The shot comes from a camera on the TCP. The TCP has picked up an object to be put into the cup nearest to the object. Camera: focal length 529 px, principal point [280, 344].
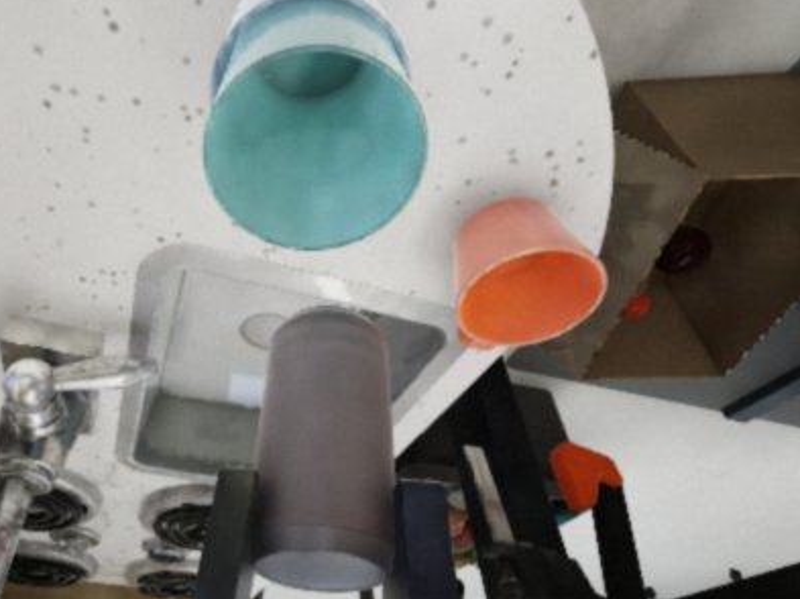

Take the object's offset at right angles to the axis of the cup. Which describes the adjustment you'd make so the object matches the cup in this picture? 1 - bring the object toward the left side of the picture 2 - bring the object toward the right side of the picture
1

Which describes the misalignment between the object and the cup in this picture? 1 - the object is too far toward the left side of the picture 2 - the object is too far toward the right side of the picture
2

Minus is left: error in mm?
1.6 mm

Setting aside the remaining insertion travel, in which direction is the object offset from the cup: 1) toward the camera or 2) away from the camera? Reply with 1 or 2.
2

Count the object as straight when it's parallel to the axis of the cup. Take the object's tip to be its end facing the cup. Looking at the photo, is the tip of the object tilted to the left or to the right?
To the right.
